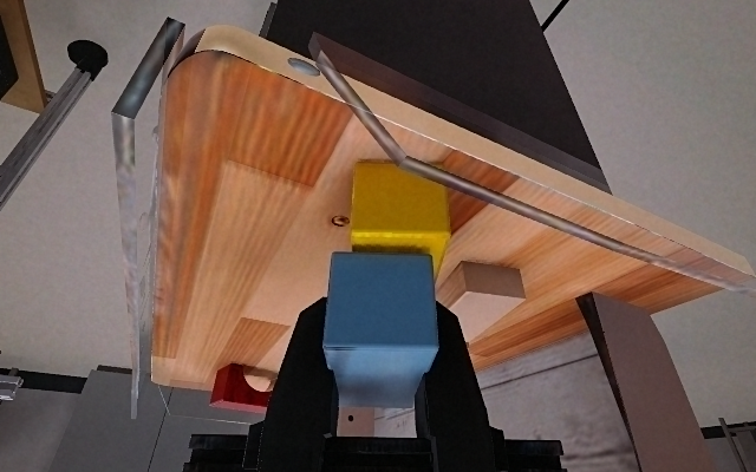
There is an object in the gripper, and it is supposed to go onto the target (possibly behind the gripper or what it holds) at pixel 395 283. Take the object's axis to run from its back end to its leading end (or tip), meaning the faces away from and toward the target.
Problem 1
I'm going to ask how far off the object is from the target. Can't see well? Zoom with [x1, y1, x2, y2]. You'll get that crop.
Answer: [240, 170, 520, 450]
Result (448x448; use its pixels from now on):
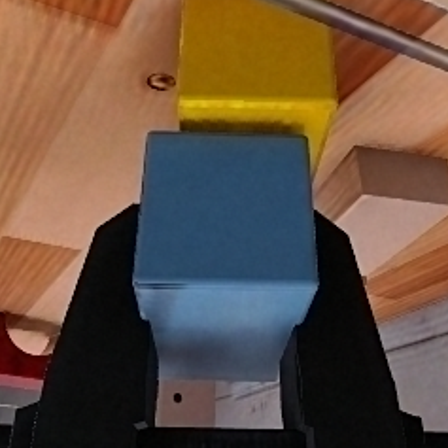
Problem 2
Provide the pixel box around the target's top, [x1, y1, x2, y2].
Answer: [174, 101, 341, 237]
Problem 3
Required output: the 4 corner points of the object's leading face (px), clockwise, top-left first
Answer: (146, 127), (309, 131), (275, 264), (161, 261)
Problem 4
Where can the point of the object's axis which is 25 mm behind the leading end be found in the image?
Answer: (221, 325)
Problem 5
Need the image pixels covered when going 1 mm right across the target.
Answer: 4.7
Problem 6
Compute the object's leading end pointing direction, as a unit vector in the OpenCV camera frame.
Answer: [0.01, -0.80, 0.60]
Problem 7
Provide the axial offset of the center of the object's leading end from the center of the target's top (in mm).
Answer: 3.8 mm
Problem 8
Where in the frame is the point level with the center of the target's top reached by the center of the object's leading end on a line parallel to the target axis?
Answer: (222, 192)
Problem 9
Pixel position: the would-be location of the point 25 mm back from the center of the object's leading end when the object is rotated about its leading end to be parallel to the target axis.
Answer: (220, 326)
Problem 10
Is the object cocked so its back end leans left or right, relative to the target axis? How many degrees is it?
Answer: Right, 0.4°
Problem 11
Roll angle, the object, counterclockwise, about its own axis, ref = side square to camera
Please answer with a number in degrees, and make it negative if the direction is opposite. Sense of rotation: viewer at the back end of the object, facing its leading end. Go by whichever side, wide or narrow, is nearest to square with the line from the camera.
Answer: -1.6
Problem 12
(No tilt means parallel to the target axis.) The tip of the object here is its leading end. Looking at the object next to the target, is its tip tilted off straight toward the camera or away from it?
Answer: Its tip is tilted off away from the camera.
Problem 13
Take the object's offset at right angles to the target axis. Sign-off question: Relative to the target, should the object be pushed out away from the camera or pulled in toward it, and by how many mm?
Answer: In toward the camera, 5.1 mm
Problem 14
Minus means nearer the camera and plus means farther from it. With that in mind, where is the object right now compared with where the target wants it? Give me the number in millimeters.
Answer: +5.1 mm
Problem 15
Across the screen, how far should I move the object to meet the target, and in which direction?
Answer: 5.6 mm to the right
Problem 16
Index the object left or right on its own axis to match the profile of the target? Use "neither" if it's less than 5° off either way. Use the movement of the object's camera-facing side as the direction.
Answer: neither
